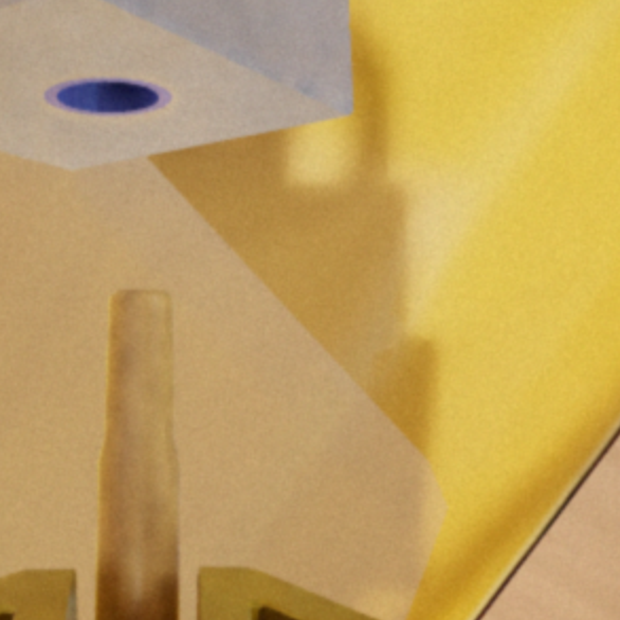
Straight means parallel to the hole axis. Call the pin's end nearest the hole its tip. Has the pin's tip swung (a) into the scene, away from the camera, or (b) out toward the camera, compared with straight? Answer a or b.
b
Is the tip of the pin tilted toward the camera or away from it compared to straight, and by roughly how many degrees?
Toward the camera, 5°
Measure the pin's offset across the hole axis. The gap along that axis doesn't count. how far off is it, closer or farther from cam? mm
closer, 6.5 mm
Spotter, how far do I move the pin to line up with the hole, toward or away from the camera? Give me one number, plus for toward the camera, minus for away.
-6.5 mm
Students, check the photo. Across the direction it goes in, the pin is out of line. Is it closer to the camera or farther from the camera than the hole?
Closer
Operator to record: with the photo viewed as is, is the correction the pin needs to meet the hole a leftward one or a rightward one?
Leftward
